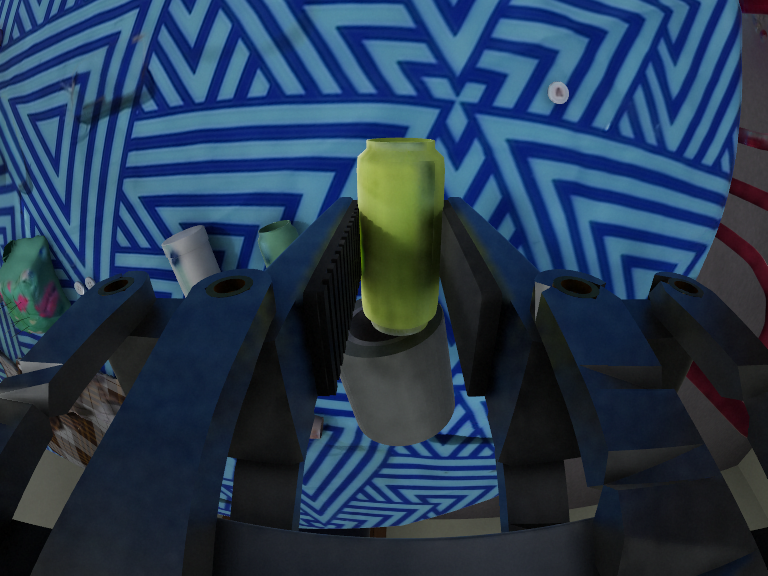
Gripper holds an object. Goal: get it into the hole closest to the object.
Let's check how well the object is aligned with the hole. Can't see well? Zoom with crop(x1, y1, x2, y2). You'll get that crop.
crop(240, 130, 560, 450)
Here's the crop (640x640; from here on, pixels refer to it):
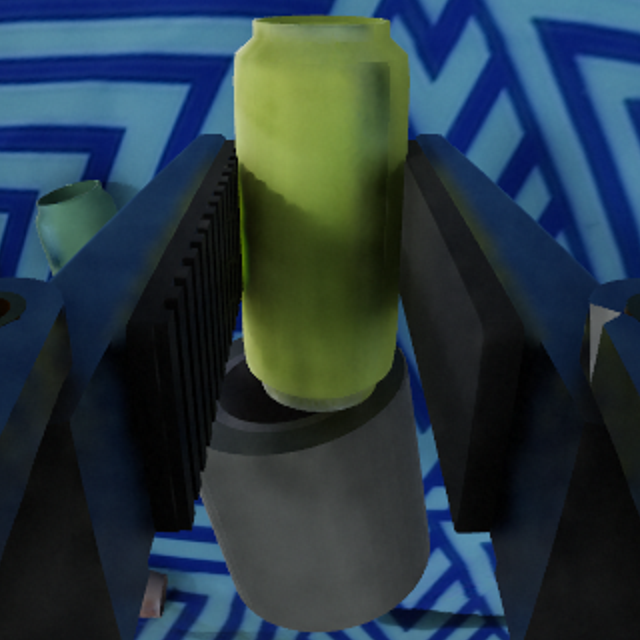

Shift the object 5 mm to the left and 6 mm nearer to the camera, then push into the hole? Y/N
No. That move goes the wrong way. Tilt the object's tail end 11° to the left, pivoting on its leading end. Move the object 5 mm to the left and 6 mm further from the camera. Then guide it straight in.
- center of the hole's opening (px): [287, 379]
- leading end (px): [319, 379]
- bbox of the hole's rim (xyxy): [217, 341, 358, 423]
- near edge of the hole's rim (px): [295, 420]
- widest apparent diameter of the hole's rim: 144 px
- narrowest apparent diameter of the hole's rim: 76 px
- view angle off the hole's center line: 58°
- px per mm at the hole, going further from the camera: 3.1
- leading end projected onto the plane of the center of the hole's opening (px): [322, 392]
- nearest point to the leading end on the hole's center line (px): [284, 366]
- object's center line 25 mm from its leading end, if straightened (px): [288, 237]
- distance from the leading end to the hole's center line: 8 mm
